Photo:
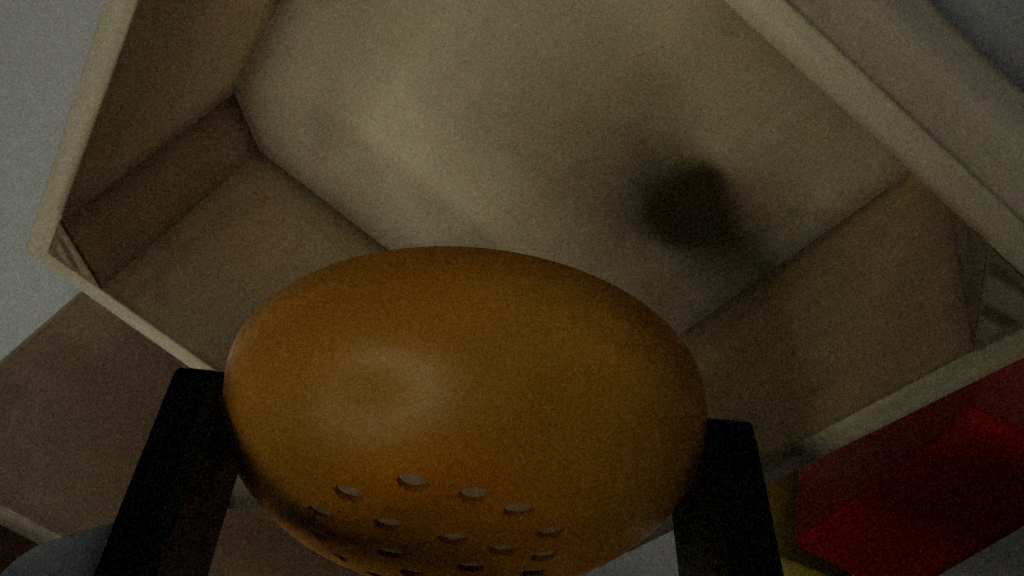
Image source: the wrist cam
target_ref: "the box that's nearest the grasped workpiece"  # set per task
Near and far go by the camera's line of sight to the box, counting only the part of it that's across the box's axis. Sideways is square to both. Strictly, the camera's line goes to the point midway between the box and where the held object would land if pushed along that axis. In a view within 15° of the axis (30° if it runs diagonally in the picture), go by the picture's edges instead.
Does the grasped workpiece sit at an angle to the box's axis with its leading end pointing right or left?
Left
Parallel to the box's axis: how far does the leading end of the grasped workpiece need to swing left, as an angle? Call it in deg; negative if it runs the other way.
-17
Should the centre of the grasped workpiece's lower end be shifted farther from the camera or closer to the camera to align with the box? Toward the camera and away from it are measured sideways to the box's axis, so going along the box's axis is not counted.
Closer
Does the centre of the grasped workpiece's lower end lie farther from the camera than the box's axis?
Yes
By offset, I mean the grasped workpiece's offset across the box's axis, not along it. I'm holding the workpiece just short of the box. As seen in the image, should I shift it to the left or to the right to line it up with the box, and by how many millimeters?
To the left, 14.0 mm
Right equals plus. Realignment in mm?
-14.0 mm
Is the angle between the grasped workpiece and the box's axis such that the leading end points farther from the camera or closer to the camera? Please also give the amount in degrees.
1° closer
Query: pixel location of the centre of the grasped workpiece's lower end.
(466, 416)
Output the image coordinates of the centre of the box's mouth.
(443, 273)
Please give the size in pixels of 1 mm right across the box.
6.1
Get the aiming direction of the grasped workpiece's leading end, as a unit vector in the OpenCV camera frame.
[0.04, -0.71, 0.70]
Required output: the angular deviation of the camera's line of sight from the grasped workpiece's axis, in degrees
55
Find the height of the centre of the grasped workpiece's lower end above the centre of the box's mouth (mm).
17.1
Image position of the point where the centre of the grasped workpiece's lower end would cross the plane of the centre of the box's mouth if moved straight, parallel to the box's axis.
(500, 344)
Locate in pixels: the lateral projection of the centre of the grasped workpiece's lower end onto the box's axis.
(402, 340)
